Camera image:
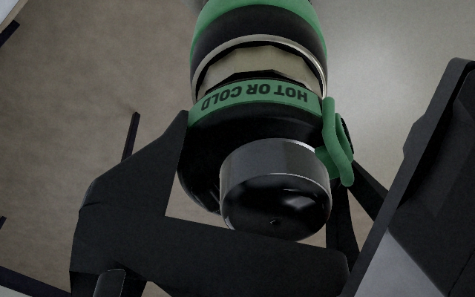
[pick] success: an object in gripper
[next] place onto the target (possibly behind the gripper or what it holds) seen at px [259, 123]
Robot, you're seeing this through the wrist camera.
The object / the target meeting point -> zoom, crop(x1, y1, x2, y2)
crop(140, 0, 400, 260)
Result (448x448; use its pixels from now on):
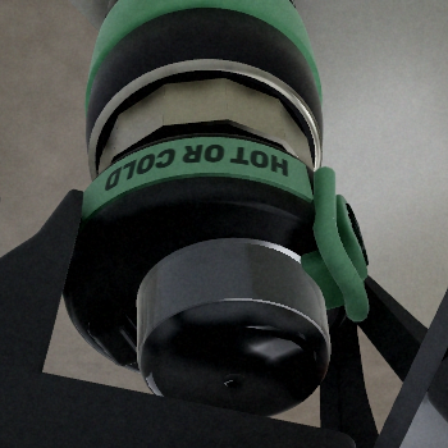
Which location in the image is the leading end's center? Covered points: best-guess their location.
(205, 241)
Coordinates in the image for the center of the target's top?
(205, 213)
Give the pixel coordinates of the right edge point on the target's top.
(317, 209)
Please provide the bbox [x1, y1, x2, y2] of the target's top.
[96, 120, 317, 287]
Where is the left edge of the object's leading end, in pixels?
(74, 245)
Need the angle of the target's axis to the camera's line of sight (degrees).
41.6°
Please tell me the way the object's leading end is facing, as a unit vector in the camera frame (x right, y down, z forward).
[0.02, -0.70, 0.71]
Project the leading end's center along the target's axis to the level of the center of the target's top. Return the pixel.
(203, 203)
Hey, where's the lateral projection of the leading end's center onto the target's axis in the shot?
(207, 251)
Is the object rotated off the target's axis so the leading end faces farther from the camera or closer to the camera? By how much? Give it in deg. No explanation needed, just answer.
farther, 0.4°
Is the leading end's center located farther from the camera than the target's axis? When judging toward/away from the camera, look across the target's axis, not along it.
no
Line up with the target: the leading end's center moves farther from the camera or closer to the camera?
farther
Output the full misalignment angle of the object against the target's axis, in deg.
0.5°
